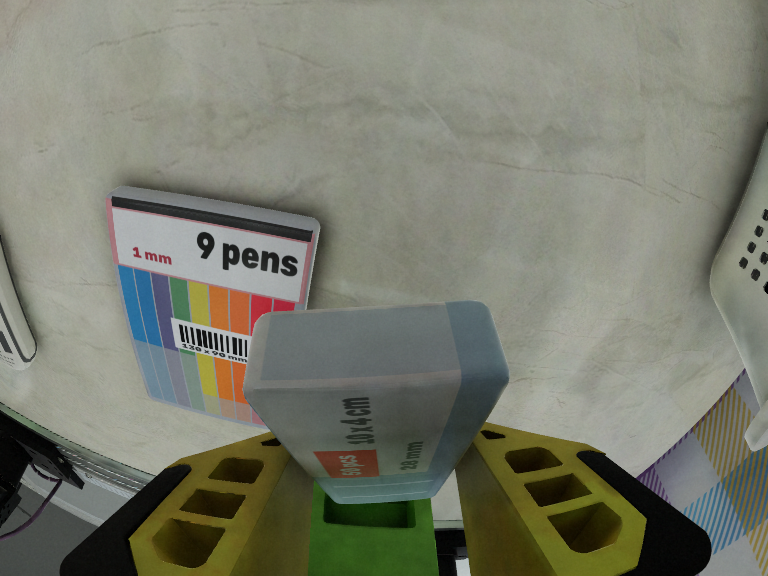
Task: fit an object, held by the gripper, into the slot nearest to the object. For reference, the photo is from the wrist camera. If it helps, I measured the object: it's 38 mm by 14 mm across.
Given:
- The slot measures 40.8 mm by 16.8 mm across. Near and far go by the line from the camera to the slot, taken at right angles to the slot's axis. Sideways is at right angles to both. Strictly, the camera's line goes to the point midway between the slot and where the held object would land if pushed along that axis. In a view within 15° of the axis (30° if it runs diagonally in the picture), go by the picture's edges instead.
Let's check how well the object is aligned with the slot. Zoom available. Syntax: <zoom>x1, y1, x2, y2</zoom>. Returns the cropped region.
<zoom>240, 106, 710, 576</zoom>
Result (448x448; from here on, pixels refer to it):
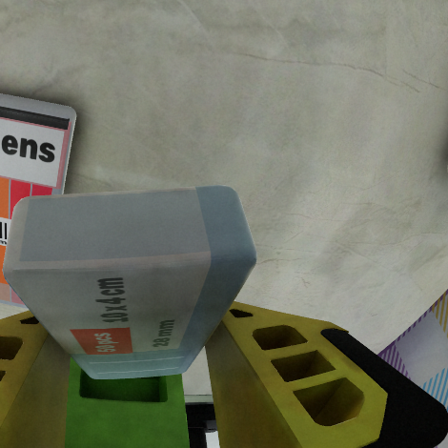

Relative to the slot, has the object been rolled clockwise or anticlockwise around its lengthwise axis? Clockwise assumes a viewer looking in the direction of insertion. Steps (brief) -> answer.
Across its leading end, its midline runs from [92, 363] to [182, 357]
Matched to the slot, that would run from [92, 361] to [182, 360]
So it's rolled about 4° anticlockwise
Final answer: Anticlockwise

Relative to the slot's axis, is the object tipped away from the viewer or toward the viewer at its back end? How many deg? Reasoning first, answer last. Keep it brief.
Leading end at [137, 361]
50 mm back along its center line: [134, 327]
If it were straight, that would be at [178, 293]
The difference has a component of 44.7 px toward the viewer
At about 2.78 px/mm, that's 44.7 / 2.78 = 16.1 mm
Its back end leans asin(16.1 / 50) = 19° that way, so its leading end points away from the viewer
Final answer: 19° toward

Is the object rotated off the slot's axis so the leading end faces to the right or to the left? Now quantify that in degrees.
6° right

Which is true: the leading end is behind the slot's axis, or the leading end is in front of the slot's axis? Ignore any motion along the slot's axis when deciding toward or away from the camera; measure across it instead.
Behind

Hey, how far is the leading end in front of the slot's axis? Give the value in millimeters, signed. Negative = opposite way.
-1.2
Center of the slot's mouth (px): [124, 384]
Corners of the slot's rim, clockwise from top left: [81, 364], [165, 371], [167, 402], [79, 397]
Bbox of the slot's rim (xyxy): [79, 364, 167, 402]
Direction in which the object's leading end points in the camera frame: [0.02, 0.69, 0.73]
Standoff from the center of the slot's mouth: 24.8 mm
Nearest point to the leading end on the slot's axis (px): [137, 364]
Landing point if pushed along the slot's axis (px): [124, 382]
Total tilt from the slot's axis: 20°
